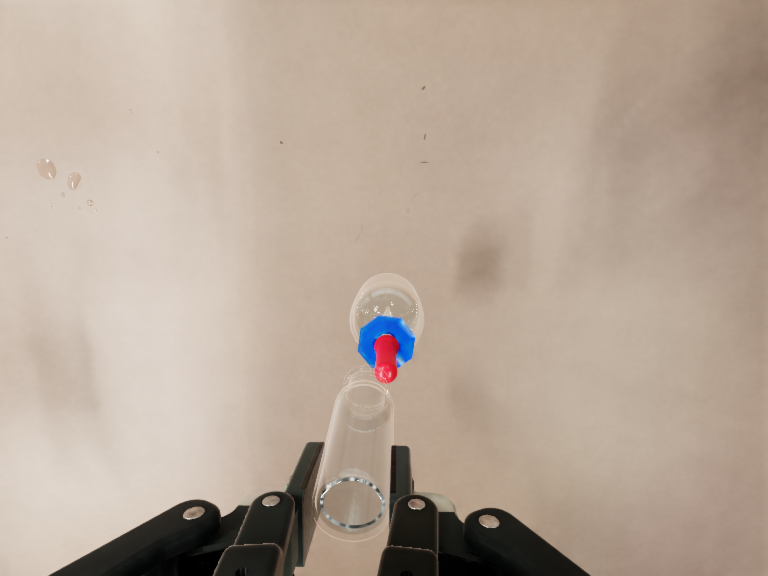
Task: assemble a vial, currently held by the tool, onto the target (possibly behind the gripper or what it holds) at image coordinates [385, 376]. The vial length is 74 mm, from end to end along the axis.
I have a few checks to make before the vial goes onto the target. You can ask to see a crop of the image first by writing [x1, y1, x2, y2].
[310, 320, 410, 420]
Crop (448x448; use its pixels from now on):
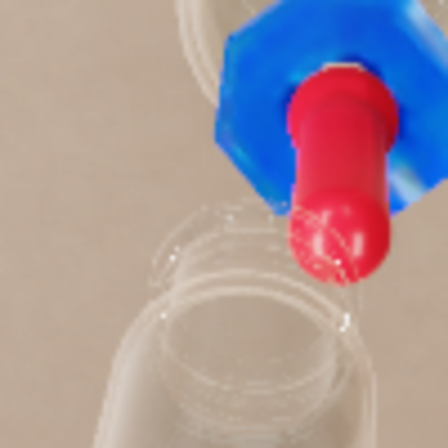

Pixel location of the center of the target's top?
[339, 252]

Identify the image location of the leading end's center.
[256, 287]

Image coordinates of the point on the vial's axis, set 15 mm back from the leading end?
[246, 368]

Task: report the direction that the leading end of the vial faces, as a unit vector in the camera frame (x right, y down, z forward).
[0.03, -0.32, 0.95]

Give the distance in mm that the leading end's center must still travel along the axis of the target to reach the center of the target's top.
16.0 mm

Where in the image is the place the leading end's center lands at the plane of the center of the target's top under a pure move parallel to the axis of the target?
[264, 224]

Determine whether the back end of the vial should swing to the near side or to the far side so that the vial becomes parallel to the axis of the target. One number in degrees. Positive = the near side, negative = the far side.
6

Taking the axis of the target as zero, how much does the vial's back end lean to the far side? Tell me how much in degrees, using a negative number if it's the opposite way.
6

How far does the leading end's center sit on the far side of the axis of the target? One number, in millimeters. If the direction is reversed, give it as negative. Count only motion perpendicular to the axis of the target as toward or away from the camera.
-2.7

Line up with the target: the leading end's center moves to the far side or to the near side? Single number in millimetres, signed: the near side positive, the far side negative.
-2.7
